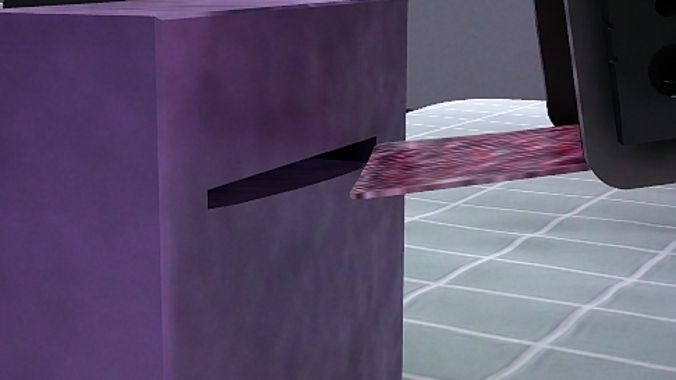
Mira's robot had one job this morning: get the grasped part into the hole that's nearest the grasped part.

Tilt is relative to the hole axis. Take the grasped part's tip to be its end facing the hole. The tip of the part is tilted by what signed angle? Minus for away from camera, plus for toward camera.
+19°
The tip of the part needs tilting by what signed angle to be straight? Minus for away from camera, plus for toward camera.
-19°
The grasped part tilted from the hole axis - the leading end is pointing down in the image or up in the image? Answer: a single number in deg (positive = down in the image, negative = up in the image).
12
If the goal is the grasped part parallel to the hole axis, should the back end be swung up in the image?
No
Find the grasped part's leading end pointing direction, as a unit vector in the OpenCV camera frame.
[-0.98, 0.12, 0.16]
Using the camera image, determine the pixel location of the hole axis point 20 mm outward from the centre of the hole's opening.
(414, 184)
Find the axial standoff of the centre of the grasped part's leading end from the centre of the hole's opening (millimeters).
11 mm
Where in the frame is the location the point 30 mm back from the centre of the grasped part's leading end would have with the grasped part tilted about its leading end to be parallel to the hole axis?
(545, 186)
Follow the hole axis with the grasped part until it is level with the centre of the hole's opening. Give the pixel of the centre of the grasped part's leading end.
(301, 165)
